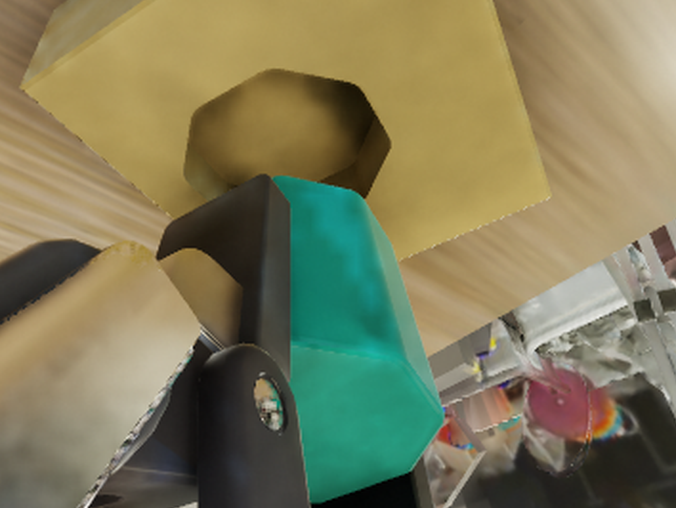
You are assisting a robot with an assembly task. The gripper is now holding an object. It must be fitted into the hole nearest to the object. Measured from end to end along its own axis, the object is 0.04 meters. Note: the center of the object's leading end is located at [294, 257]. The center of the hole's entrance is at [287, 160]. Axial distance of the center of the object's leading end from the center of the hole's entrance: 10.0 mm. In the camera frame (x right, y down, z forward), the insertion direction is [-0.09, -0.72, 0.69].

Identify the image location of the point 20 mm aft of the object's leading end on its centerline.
[297, 331]
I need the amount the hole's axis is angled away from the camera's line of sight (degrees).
40.9
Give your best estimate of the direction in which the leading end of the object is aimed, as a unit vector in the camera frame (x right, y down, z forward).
[-0.01, -0.57, 0.82]
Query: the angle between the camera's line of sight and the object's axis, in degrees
39.7
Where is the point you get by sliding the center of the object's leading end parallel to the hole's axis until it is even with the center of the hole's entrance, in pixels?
[289, 221]
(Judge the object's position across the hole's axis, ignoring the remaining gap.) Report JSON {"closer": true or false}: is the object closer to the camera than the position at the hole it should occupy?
{"closer": false}
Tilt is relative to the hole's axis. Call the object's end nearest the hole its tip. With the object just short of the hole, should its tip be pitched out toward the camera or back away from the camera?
Out toward the camera
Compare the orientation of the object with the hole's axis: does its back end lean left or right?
Left
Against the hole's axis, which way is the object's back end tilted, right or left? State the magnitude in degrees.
3.4 degrees left
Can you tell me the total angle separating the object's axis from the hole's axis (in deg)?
12.3
